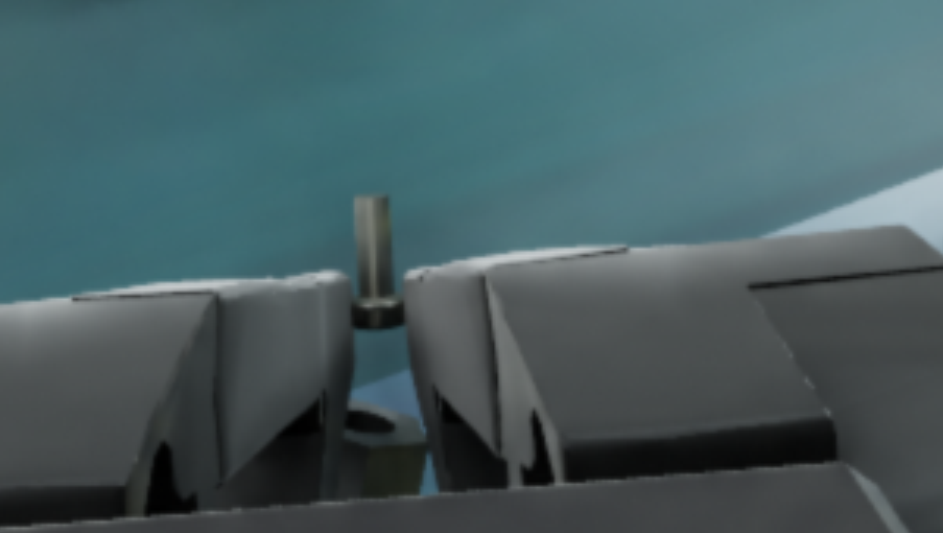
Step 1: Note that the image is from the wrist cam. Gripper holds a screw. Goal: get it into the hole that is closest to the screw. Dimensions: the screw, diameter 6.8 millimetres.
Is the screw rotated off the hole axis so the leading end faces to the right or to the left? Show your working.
Leading end at (379, 324)
10 mm back along its center line: (374, 234)
If it were straight, that would be at (396, 235)
The difference has a component of 22.3 px to the left
At about 8.99 px/mm, that's 22.3 / 8.99 = 2.5 mm
Its tail end leans asin(2.5 / 10) = 14° that way, so its leading end points to the right
Answer: right
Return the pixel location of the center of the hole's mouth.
(361, 421)
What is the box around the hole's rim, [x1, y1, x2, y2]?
[328, 409, 395, 434]
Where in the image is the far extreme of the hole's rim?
(364, 411)
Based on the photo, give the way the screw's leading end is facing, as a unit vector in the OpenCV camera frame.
[0.05, 1.00, 0.00]
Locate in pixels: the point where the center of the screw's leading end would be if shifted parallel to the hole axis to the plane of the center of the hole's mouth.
(360, 420)
